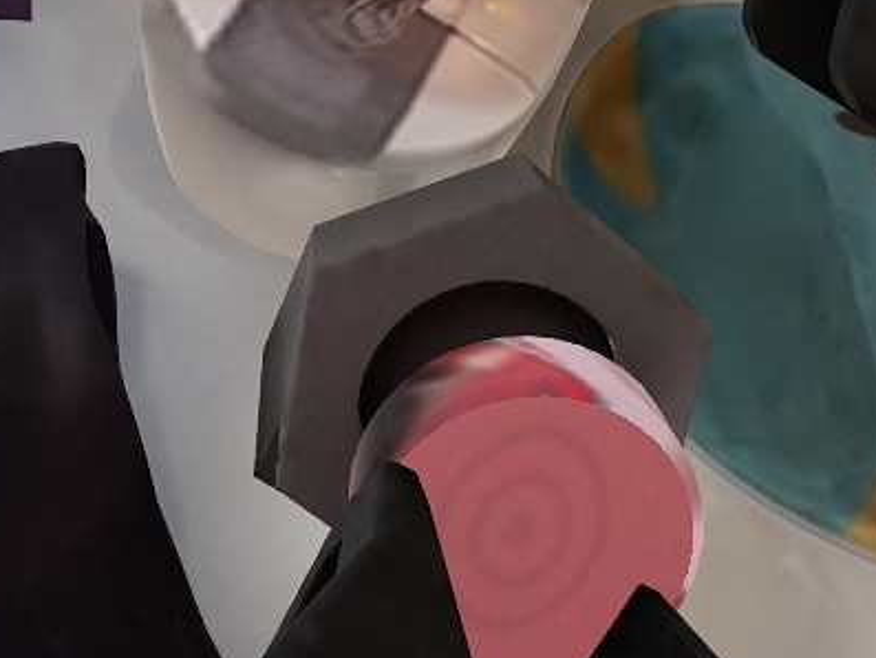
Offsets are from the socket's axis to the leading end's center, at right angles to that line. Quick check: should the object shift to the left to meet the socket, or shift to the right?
It should shift to the right.

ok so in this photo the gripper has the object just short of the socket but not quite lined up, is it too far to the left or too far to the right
too far to the left

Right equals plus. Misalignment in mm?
-1 mm

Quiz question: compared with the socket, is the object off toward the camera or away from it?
Toward it

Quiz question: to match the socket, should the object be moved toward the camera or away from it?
Away from it

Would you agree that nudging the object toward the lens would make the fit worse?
Yes
